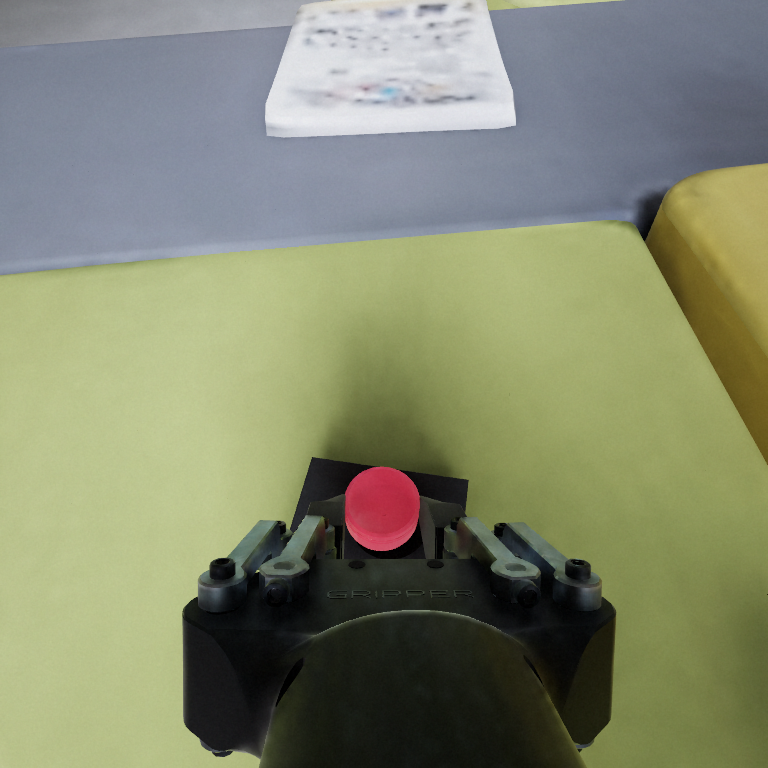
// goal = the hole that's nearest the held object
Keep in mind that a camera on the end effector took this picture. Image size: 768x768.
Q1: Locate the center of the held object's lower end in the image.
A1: [381, 517]
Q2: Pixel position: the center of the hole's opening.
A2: [389, 520]
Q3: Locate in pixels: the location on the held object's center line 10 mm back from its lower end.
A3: [381, 508]
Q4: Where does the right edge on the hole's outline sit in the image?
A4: [429, 515]
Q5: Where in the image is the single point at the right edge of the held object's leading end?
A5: [416, 514]
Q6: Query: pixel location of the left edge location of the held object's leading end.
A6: [346, 520]
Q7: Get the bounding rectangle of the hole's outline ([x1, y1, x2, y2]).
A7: [350, 484, 429, 559]
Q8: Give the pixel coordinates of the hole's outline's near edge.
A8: [394, 559]
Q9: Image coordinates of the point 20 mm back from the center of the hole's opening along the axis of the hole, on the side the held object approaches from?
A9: [388, 501]
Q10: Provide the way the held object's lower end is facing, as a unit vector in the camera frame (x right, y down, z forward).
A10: [-0.02, 0.60, 0.80]
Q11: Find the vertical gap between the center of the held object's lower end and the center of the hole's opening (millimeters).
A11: 2.2 mm
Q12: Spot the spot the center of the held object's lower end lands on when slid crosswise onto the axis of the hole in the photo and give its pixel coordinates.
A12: [389, 518]
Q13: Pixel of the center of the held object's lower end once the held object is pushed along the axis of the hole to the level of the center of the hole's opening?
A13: [381, 519]
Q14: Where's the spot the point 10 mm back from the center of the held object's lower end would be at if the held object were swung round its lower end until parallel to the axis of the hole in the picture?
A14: [380, 507]
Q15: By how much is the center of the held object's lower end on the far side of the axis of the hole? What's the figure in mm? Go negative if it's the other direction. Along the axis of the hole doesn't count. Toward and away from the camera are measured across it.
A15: 0.9
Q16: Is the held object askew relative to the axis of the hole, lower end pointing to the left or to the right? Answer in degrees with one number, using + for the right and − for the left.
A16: -4
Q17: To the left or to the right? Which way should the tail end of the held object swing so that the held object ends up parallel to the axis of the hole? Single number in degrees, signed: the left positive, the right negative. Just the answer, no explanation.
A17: 4
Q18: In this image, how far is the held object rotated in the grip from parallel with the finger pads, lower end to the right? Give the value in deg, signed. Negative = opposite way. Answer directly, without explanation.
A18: 1
